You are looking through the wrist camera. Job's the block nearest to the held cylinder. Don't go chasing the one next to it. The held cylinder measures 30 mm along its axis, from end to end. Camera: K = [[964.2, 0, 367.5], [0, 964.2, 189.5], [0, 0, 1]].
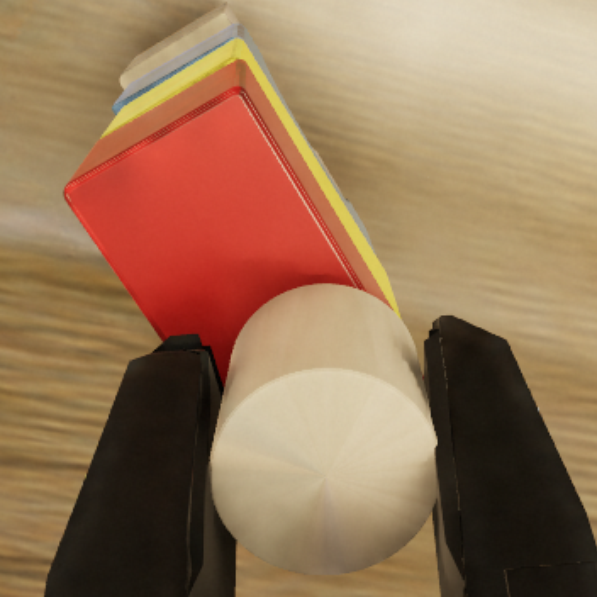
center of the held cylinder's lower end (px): [324, 371]
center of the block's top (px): [258, 308]
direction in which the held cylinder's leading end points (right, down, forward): [-0.05, -0.25, 0.97]
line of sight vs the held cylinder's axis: 25°
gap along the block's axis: 1.3 mm
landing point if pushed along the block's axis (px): [324, 367]

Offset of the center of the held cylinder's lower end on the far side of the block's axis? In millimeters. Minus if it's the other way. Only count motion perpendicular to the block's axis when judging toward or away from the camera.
+10.8

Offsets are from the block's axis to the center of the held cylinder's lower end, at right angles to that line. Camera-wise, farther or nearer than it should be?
Farther

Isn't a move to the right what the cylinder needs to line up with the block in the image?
No

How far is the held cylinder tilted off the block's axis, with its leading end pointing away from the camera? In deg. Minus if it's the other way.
+1

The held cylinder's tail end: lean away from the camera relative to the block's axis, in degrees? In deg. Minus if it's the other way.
-1
